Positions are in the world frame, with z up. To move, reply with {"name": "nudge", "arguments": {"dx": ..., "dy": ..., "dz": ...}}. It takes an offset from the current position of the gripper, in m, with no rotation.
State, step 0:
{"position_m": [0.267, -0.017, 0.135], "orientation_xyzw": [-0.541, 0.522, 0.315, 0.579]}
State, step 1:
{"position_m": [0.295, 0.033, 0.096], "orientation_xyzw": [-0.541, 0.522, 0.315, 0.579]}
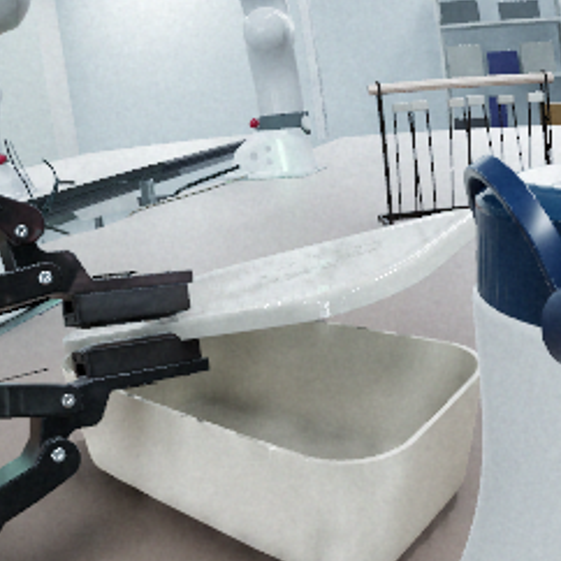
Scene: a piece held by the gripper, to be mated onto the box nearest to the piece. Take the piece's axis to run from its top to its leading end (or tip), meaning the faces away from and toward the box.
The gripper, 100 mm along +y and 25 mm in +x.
{"name": "nudge", "arguments": {"dx": 0.025, "dy": 0.100, "dz": 0.000}}
